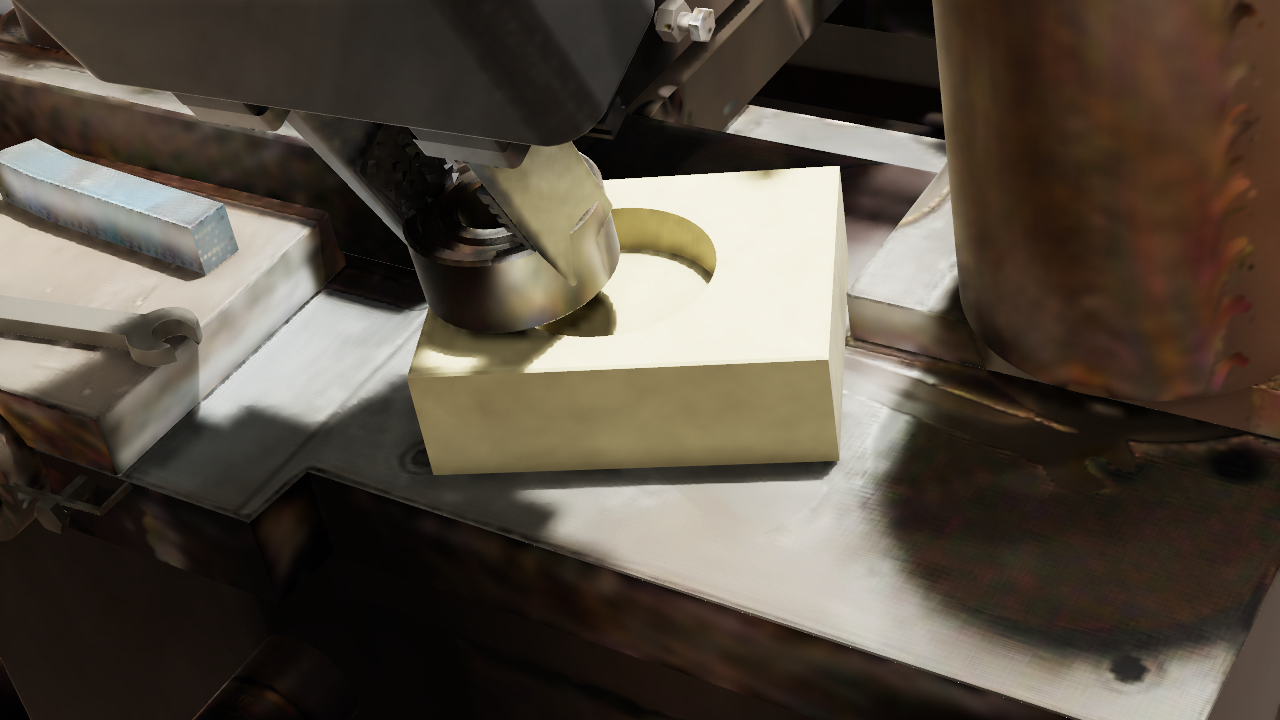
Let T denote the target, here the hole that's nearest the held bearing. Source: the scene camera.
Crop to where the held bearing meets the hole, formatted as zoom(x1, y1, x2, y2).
zoom(190, 0, 780, 590)
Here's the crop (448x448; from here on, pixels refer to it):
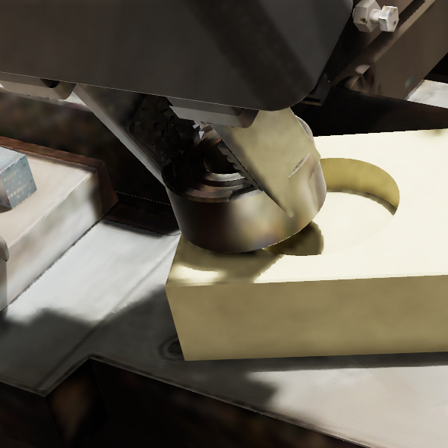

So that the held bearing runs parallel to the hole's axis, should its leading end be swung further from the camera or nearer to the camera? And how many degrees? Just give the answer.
Nearer, 1°

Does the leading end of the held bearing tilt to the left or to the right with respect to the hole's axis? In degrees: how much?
Right, 4°

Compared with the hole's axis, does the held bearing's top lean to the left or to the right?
Left

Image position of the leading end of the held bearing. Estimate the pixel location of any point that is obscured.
(252, 205)

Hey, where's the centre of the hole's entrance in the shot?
(317, 204)

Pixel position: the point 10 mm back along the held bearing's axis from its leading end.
(245, 181)

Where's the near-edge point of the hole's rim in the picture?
(329, 253)

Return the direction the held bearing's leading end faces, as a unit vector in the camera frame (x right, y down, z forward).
[0.20, 0.76, 0.62]

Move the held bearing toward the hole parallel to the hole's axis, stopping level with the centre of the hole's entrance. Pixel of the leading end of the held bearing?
(254, 213)
